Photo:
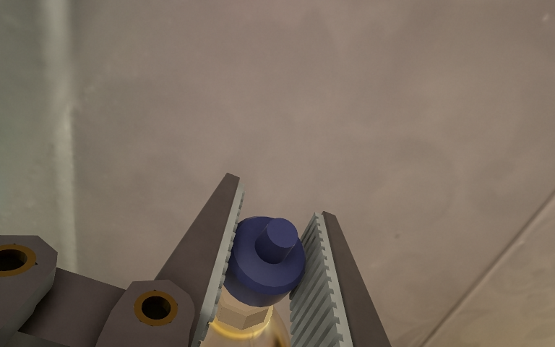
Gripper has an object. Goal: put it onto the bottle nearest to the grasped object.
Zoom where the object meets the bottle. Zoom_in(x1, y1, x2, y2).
zoom_in(170, 187, 330, 347)
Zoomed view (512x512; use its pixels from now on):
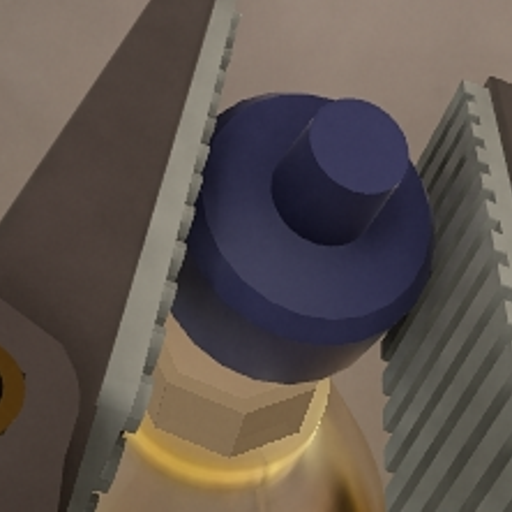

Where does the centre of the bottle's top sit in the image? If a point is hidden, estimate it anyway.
(239, 321)

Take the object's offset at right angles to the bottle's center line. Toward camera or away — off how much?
3.9 mm away from the camera.

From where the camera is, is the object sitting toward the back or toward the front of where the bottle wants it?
back

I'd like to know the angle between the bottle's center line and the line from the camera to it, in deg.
40 degrees

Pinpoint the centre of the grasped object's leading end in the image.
(278, 253)

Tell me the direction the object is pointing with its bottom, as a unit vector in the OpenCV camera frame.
[-0.35, 0.62, 0.70]

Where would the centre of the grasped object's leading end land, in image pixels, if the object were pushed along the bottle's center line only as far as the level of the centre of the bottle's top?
(264, 297)

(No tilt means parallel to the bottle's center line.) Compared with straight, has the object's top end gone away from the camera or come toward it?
Toward

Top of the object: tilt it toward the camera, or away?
Away

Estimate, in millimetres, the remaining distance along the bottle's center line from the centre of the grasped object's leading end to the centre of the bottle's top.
6.4 mm

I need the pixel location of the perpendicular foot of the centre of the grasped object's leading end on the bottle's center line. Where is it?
(253, 278)

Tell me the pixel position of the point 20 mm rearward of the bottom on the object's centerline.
(351, 156)

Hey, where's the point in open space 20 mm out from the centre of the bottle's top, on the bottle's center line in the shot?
(286, 174)
